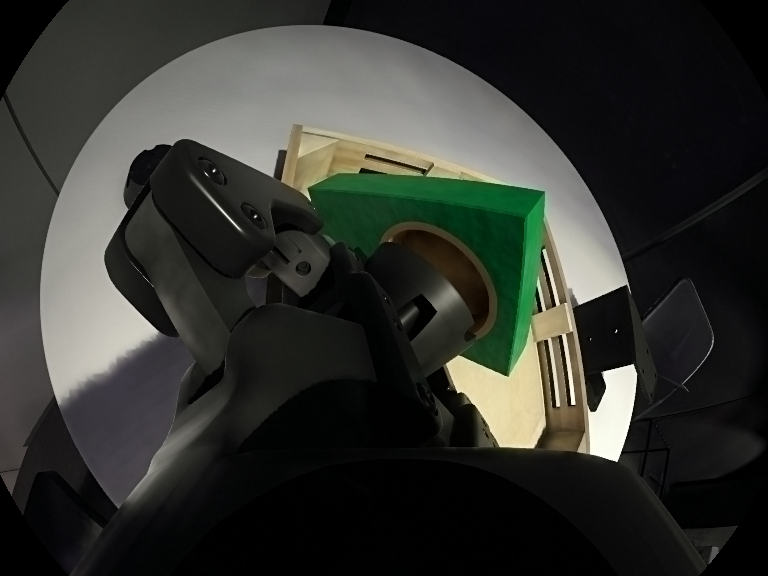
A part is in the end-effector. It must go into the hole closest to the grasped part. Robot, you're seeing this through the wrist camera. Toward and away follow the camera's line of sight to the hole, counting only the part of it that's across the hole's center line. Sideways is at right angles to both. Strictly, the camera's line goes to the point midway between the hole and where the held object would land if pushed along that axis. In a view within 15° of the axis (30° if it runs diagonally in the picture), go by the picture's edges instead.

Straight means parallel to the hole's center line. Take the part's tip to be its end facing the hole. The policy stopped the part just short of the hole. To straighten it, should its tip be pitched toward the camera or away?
Its tip should be pitched away from the camera.

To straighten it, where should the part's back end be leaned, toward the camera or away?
It should be leaned toward the camera.

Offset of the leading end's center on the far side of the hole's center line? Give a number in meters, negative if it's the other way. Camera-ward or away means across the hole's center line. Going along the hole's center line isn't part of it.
-0.005

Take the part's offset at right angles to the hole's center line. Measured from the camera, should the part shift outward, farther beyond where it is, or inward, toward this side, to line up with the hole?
Outward
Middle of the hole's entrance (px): (431, 287)
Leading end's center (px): (422, 298)
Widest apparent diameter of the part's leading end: 136 px
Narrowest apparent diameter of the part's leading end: 51 px
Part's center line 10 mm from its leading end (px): (407, 312)
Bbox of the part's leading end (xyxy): [376, 242, 476, 347]
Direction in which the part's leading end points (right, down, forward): [0.72, -0.63, 0.29]
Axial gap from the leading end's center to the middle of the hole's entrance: 0.012 m
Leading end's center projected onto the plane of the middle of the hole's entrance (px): (436, 283)
